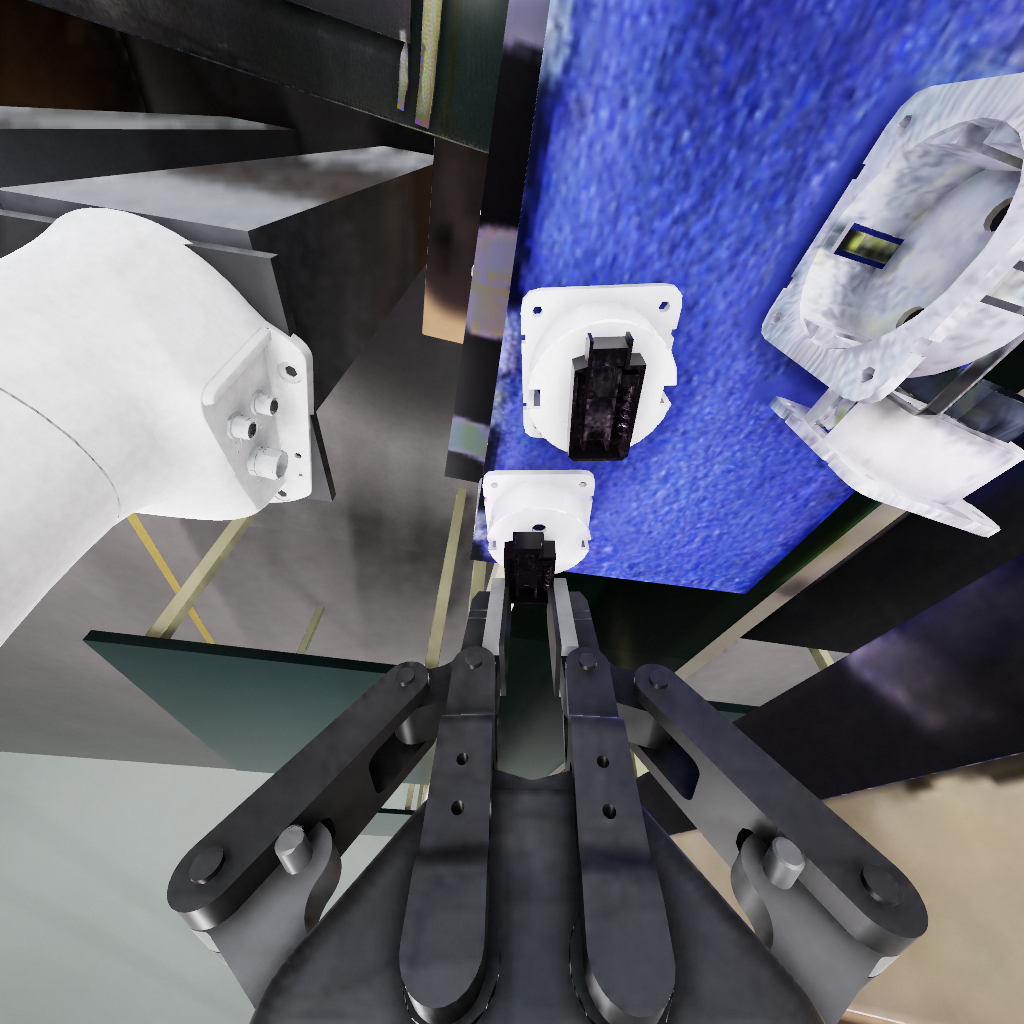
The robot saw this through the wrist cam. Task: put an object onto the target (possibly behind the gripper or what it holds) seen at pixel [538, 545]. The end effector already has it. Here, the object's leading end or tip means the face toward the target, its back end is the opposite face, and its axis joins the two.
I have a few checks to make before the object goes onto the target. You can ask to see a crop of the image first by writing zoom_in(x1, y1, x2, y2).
zoom_in(420, 430, 650, 660)
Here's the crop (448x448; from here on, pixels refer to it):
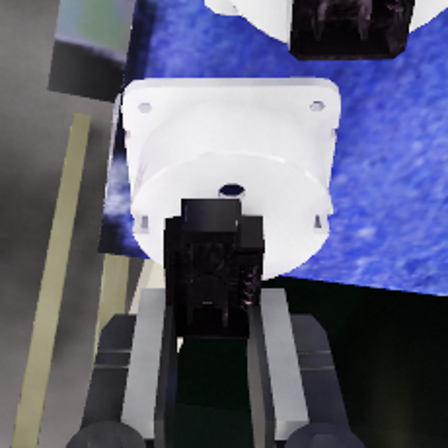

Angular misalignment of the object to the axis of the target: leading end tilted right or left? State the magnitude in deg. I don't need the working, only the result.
0°

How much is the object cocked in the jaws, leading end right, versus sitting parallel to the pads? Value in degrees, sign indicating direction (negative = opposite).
0

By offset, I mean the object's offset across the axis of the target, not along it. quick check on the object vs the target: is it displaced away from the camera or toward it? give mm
toward the camera, 4.8 mm
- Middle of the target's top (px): [231, 224]
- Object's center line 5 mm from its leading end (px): [212, 279]
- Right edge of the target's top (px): [333, 223]
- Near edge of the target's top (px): [230, 151]
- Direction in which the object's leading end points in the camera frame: [0.03, -0.71, 0.71]
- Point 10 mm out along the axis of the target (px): [232, 263]
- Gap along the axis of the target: 12.2 mm
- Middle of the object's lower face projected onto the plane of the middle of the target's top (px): [212, 209]
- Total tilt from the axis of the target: 1°
